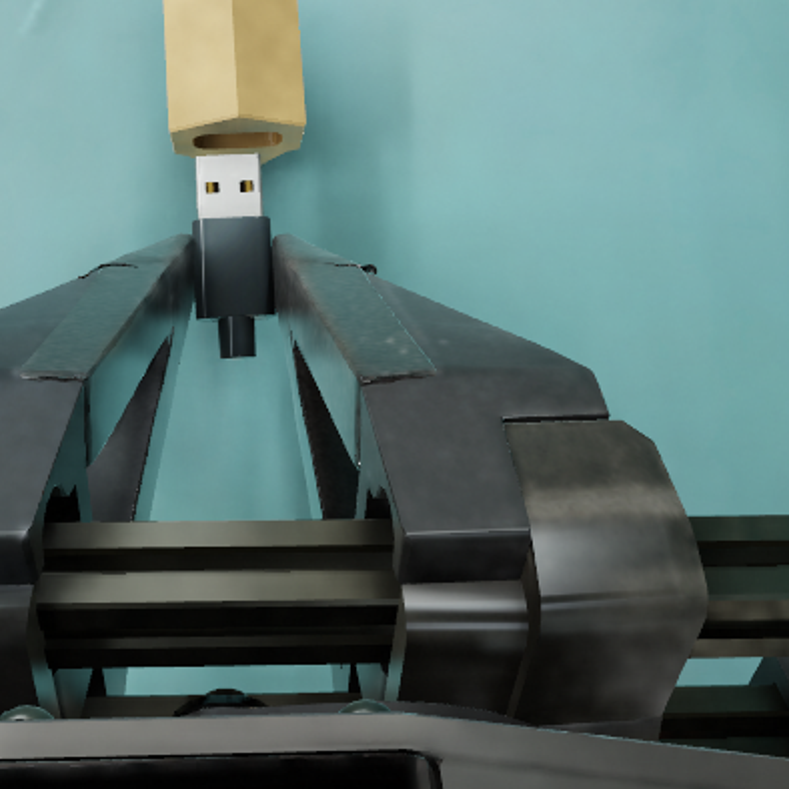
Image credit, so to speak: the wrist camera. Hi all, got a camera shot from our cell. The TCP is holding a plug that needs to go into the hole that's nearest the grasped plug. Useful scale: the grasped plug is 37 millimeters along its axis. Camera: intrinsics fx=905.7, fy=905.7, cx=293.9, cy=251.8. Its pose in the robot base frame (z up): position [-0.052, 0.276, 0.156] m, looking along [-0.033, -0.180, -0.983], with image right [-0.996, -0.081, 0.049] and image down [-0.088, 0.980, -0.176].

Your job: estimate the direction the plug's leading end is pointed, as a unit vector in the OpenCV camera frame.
[-0.06, -0.98, 0.19]

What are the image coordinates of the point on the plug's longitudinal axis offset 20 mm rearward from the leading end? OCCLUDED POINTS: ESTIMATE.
x=233, y=264

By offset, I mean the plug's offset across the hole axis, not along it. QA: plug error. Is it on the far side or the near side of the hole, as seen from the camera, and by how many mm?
Near side, 5.5 mm

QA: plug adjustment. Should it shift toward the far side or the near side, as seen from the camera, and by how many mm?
Far side, 5.5 mm

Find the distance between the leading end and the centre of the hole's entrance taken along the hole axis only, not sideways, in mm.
5.0

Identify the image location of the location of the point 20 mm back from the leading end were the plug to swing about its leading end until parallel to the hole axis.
x=233, y=265

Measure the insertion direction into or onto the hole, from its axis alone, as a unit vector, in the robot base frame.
[0.15, -0.99, 0.00]

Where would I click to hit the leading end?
x=227, y=158

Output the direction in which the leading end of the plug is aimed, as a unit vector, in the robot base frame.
[0.14, -0.99, -0.02]

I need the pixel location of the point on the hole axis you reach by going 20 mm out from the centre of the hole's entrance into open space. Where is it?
x=243, y=243

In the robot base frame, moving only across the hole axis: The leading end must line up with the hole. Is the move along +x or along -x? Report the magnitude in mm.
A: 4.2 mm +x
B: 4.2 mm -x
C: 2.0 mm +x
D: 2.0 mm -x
D

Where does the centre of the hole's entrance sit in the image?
x=237, y=141

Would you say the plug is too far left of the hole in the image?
Yes

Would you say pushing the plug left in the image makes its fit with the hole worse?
Yes

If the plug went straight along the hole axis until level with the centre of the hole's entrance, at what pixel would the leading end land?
x=226, y=132

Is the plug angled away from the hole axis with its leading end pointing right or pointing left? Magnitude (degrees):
0°
